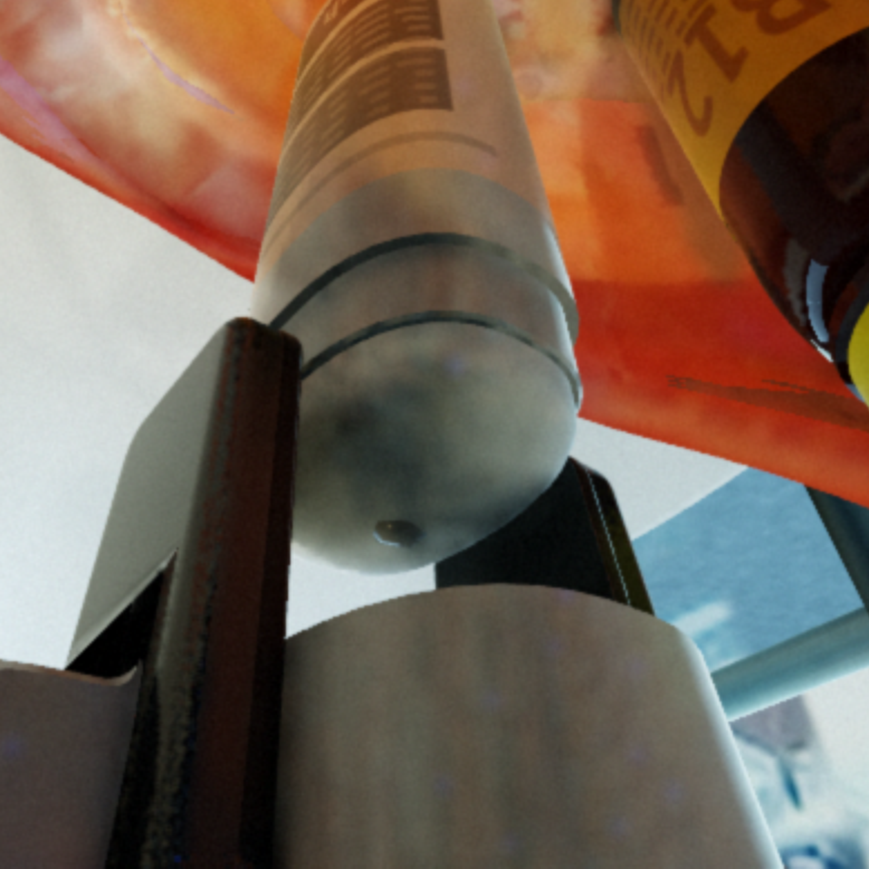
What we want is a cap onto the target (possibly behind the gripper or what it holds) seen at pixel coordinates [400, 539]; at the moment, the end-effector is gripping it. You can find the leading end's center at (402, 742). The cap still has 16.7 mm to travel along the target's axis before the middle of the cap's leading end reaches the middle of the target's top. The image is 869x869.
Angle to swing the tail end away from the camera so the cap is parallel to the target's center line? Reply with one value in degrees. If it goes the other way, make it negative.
2
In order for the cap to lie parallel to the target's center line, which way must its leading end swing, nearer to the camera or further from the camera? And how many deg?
nearer, 2°
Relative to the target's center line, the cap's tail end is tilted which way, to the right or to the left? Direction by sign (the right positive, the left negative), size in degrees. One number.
4
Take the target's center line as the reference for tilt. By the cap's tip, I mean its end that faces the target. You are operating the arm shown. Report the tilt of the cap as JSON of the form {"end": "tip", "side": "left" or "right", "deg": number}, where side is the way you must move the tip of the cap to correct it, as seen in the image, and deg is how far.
{"end": "tip", "side": "right", "deg": 4}
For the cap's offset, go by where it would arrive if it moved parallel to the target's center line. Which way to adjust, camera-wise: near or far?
Far.
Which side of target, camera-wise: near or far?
Near.
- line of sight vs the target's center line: 63°
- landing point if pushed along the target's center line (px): (398, 508)
